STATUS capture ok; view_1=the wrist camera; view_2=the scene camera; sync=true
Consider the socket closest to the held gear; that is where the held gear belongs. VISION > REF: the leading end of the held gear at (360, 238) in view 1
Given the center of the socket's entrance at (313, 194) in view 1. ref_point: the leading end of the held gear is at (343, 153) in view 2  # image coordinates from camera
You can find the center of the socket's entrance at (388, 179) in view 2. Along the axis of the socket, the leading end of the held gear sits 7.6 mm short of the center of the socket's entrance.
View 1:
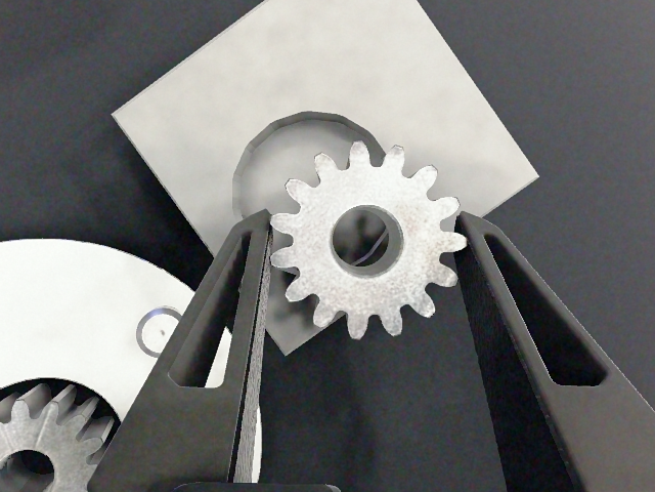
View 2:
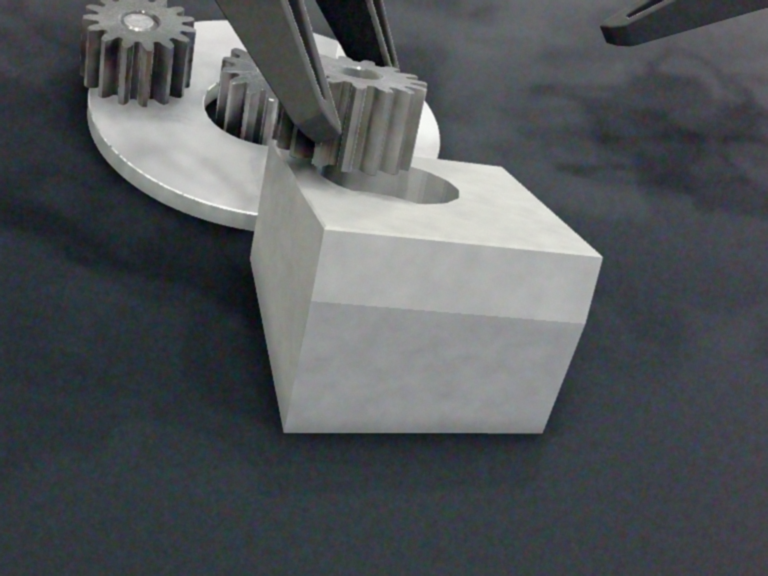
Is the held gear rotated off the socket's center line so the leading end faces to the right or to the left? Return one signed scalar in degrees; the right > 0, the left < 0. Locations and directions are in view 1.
-1
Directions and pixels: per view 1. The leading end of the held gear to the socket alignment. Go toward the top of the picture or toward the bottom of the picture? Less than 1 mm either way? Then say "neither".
up
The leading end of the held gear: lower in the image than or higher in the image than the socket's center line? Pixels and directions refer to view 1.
lower
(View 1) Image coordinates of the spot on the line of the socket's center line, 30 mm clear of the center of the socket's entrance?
(307, 187)
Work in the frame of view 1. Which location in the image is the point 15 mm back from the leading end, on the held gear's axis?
(364, 239)
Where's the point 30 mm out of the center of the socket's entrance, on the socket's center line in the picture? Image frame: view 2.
(406, 85)
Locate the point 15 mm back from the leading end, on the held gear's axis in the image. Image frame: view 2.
(352, 105)
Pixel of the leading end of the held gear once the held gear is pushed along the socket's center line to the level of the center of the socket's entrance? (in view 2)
(338, 176)
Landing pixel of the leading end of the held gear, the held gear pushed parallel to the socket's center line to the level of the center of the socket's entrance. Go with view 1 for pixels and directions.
(359, 237)
